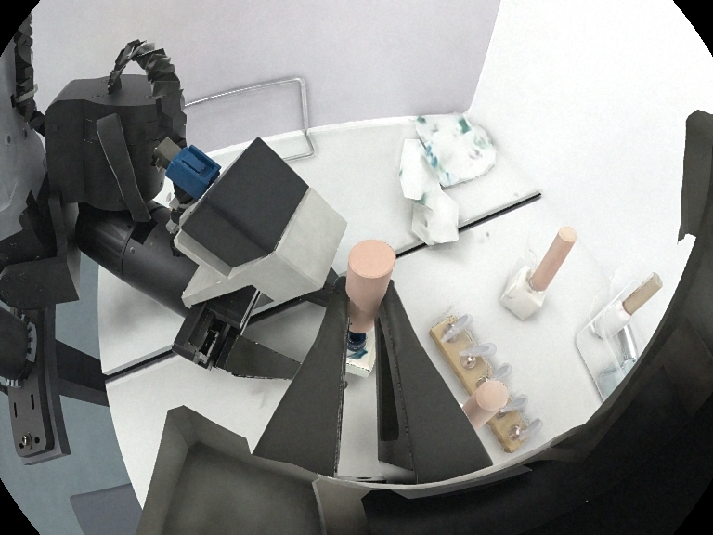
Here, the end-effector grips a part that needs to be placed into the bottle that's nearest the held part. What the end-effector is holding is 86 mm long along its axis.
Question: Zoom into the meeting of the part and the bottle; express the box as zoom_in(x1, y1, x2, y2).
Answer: zoom_in(310, 300, 410, 400)
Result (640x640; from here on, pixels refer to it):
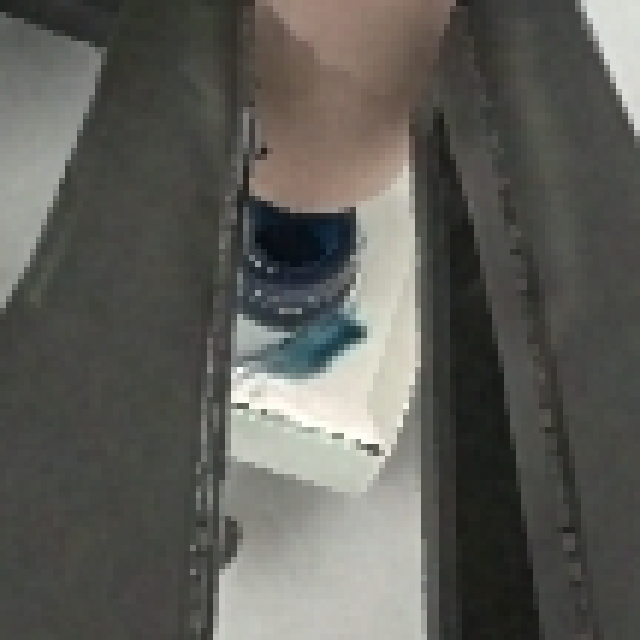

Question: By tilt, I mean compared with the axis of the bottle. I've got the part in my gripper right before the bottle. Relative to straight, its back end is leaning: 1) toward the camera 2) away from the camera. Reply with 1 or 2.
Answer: 1

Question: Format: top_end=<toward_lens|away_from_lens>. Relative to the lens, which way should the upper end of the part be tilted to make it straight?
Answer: top_end=away_from_lens
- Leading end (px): (299, 194)
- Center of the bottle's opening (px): (294, 223)
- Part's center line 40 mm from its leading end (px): (329, 50)
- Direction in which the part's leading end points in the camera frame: [-0.05, 0.45, 0.89]
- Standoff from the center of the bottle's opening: 2 mm
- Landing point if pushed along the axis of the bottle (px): (297, 200)
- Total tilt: 4°
